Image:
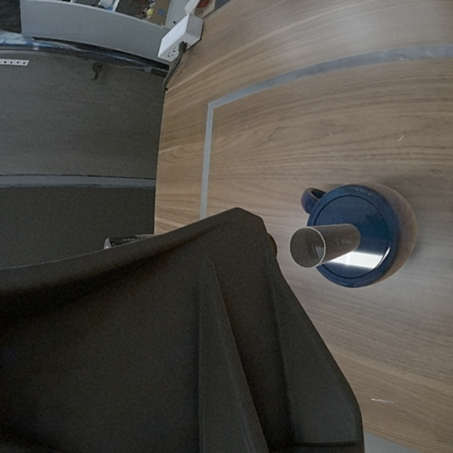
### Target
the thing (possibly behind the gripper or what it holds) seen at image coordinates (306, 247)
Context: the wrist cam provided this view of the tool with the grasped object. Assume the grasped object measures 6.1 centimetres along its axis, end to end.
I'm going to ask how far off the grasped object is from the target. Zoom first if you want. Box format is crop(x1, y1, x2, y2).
crop(220, 190, 340, 310)
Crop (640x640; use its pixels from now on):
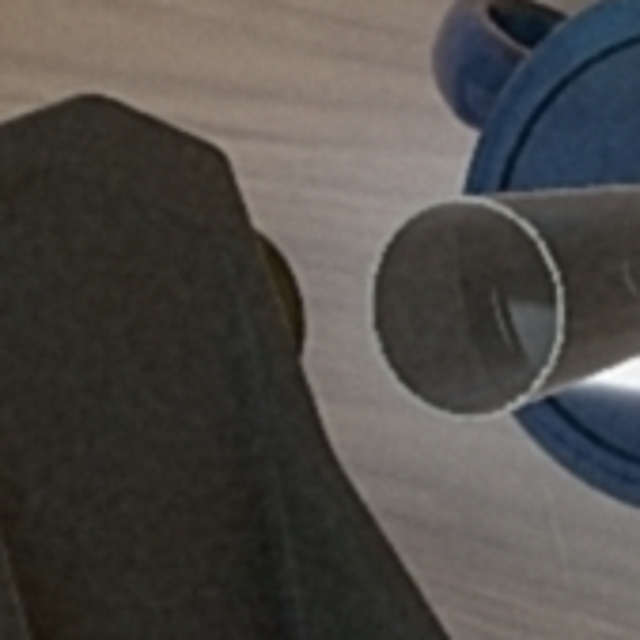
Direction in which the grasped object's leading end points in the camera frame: [0.75, -0.04, 0.66]
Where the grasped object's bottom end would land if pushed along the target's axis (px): (352, 297)
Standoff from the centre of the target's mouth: 17.4 mm
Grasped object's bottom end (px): (226, 319)
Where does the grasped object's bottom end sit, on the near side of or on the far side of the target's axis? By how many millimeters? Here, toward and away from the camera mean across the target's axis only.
10.6 mm to the far side
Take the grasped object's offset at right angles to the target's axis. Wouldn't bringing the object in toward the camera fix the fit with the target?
Yes
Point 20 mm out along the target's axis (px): (322, 340)
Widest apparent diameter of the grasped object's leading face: 204 px
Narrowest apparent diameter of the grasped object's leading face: 156 px
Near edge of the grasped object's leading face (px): (306, 302)
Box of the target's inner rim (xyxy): [371, 201, 558, 415]
